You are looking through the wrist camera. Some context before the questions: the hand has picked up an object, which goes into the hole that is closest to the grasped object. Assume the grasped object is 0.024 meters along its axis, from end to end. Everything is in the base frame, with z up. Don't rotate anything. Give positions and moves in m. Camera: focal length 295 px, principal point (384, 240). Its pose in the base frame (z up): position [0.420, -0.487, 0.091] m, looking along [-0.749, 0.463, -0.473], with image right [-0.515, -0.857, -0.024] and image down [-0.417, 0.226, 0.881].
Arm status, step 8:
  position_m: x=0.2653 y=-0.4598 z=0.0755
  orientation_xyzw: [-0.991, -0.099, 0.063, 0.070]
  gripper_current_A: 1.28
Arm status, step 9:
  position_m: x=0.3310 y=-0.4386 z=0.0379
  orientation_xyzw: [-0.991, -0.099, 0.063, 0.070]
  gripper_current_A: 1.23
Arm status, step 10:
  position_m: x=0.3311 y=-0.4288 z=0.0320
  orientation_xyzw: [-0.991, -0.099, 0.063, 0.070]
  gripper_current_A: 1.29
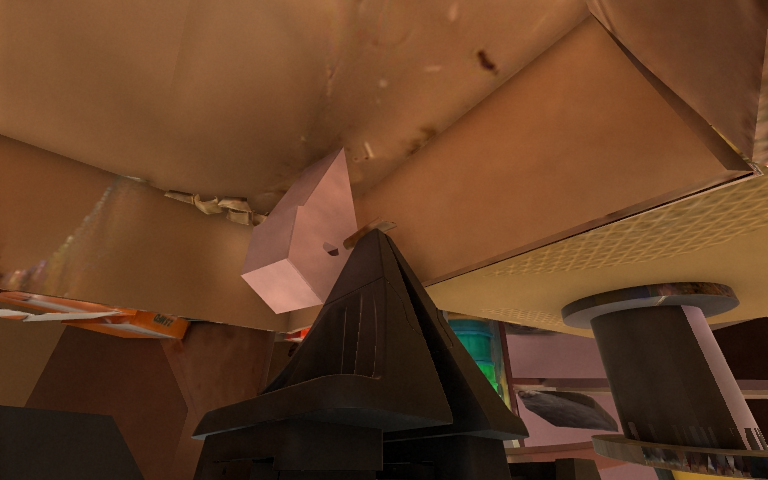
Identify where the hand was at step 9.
x=0.3310 y=-0.4386 z=0.0379

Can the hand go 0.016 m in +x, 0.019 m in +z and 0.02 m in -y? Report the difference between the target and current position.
x=0.0160 y=-0.0200 z=0.0190

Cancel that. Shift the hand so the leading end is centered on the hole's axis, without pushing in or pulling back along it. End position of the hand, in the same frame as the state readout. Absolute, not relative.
x=0.3370 y=-0.4282 z=0.0359
